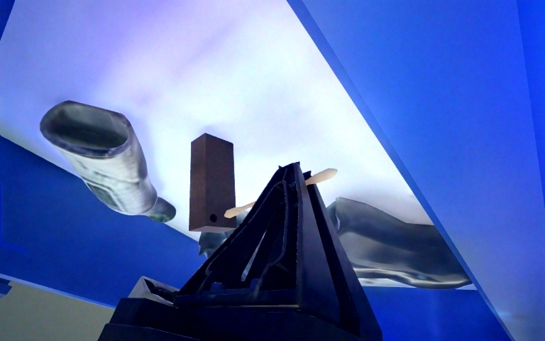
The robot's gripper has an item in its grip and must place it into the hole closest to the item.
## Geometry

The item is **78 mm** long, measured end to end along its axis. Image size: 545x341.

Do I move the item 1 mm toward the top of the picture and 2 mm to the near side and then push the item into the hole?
No. That move goes the wrong way. Swing the item's back end 3 deg toward the bottom of the picture and 2 deg to the near side, pivoting on its leading end. Move the item 1 mm toward the top of the picture and 2 mm to the far side. Then push it straight in.

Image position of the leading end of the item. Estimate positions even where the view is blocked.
(225, 215)

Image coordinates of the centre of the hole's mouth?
(213, 218)

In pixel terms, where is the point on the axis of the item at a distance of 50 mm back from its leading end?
(288, 190)

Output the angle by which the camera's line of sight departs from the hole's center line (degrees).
38 deg

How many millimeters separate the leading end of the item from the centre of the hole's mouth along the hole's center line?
14 mm

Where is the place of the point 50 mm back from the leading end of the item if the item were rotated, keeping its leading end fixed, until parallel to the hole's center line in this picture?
(287, 195)

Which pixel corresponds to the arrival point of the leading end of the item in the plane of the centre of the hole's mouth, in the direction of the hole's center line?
(211, 220)

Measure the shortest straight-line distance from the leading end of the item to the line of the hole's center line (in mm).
2 mm
